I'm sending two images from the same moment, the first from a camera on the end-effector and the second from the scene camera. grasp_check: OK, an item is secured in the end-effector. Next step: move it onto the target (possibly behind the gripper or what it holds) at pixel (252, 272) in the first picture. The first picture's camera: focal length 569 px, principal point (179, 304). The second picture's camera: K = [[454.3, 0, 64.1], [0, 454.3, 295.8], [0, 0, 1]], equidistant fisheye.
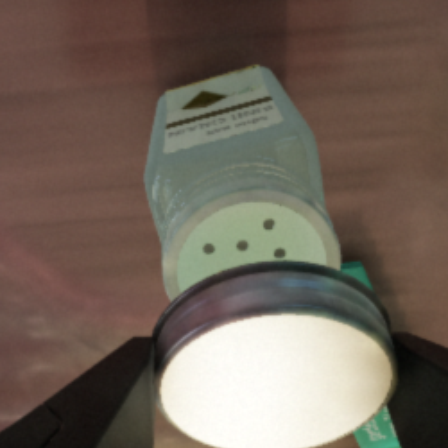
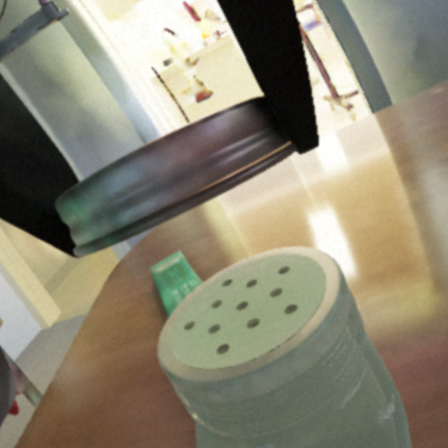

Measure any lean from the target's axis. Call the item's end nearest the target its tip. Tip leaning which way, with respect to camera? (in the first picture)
Toward the camera.
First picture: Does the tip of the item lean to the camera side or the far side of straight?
It leans to the camera side, by 12°.
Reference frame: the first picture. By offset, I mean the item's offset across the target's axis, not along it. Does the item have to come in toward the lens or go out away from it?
in
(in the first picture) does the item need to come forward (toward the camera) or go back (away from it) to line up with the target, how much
forward, 4 mm
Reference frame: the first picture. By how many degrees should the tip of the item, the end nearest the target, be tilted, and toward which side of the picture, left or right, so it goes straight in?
3° to the left
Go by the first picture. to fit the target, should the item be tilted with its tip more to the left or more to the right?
left
